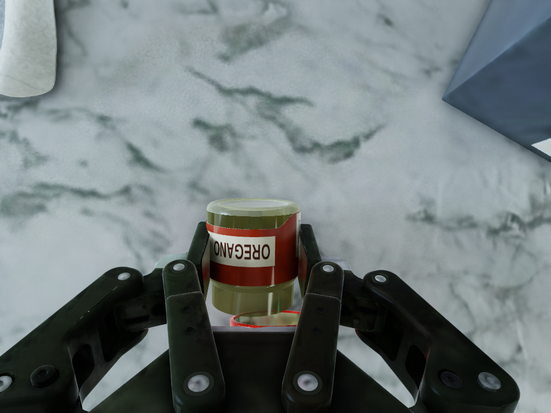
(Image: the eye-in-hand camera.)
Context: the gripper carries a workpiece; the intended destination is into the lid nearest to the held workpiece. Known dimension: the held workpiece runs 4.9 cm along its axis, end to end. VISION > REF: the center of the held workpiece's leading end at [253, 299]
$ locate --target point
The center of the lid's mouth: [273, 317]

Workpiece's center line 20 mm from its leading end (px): [253, 260]
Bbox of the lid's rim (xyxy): [233, 310, 313, 326]
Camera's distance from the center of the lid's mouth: 19.5 cm
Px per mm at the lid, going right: 2.0
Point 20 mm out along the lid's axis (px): [273, 277]
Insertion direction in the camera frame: [0.01, 0.99, -0.10]
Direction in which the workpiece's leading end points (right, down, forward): [-0.01, 0.99, 0.14]
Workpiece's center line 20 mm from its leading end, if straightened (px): [252, 258]
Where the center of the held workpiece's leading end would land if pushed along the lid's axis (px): [253, 320]
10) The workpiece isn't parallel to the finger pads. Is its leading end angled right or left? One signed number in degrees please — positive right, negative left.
1
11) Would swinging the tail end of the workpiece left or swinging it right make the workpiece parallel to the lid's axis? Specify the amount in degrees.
1° left
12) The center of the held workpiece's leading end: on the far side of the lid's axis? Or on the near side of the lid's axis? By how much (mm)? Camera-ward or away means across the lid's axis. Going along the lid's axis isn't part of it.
Can't tell exactly from this view: probably between 8.0 mm to the near side and 3.0 mm to the far side. I'd look again from closer, or from another side.
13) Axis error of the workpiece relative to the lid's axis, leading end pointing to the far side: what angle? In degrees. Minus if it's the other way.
14
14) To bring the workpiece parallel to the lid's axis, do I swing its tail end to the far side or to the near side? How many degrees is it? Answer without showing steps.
14° to the far side
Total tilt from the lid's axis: 14°
